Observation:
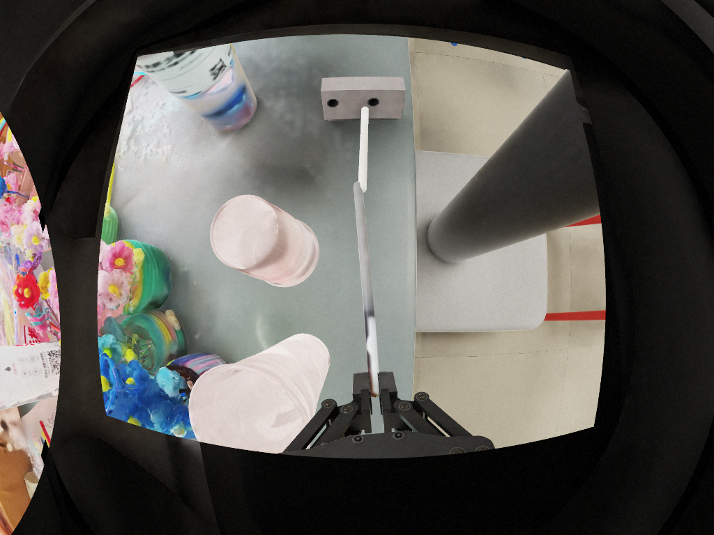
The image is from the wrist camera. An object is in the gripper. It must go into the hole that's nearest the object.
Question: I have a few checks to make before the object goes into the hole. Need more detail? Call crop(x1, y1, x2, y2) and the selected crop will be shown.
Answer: crop(310, 50, 410, 150)
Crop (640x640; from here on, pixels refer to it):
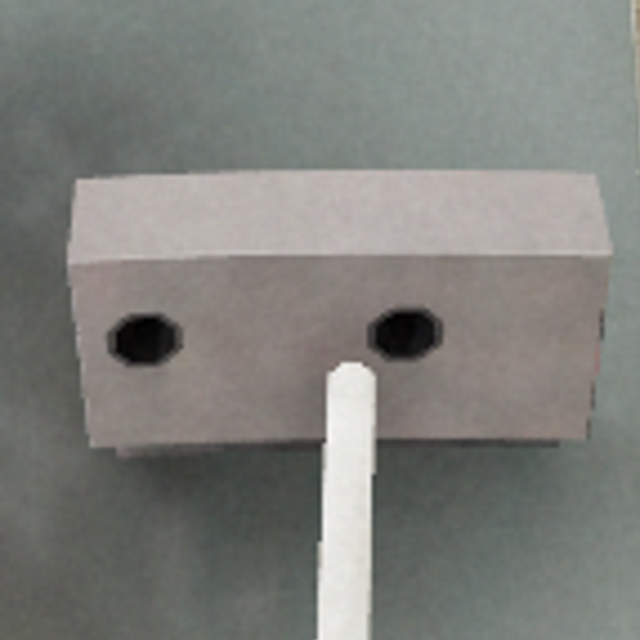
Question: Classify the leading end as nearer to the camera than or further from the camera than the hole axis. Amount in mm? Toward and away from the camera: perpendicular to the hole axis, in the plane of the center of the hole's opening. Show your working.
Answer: Leading end at (350, 371), hole at (405, 334)
Gap along the axis ≈ 12.2 mm
Pushed straight in, it lands at (347, 317)
Its miss has a component of 20.4 px nearer to the camera
Scale that way ≈ 5.49 px/mm
Offset = 20.4 / 5.49 = 3.7 mm
Final answer: 3.7 mm nearer
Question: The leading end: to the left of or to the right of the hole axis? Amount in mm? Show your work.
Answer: Leading end at (350, 371), hole at (405, 334)
Gap along the axis ≈ 12.2 mm
Pushed straight in, it lands at (347, 317)
Its miss has a component of 56.4 px to the left
Scale that way ≈ 7.28 px/mm
Offset = 56.4 / 7.28 = 7.7 mm
Final answer: 7.7 mm left
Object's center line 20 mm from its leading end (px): (357, 465)
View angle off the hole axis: 38 degrees
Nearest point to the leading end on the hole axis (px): (410, 388)
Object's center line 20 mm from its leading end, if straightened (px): (356, 467)
